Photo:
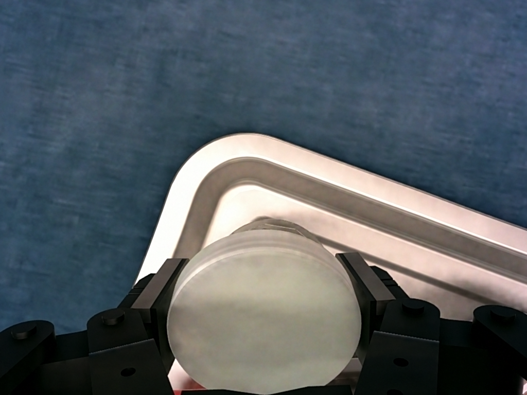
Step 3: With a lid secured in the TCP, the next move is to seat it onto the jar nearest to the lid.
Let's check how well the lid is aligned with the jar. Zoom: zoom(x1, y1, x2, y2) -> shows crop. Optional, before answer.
zoom(140, 95, 440, 395)
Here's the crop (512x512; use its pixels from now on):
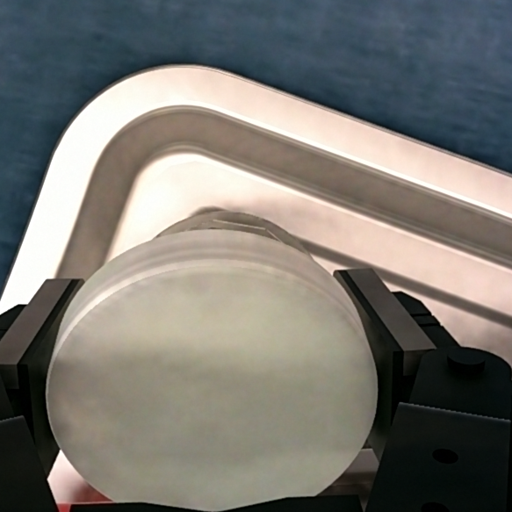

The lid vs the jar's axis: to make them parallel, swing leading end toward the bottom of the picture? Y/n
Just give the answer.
Yes

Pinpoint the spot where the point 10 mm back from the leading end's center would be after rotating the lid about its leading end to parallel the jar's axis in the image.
[207, 377]

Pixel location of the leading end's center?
[211, 364]

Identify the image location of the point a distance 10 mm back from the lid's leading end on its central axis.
[212, 404]

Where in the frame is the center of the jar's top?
[221, 327]

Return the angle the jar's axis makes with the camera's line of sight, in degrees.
10 deg

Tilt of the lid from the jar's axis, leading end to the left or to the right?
Left

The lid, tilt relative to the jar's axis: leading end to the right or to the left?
Left

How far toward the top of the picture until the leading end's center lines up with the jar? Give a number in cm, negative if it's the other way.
0.00

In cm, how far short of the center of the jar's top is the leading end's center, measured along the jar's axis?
Hard to tell from nearly end-on: about 3.40 to 5.20 cm. A side view would settle it.

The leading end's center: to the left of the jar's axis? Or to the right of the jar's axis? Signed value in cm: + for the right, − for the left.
+0.01

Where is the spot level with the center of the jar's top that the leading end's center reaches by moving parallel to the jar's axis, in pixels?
[222, 327]

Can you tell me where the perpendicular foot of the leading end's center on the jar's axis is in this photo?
[210, 364]
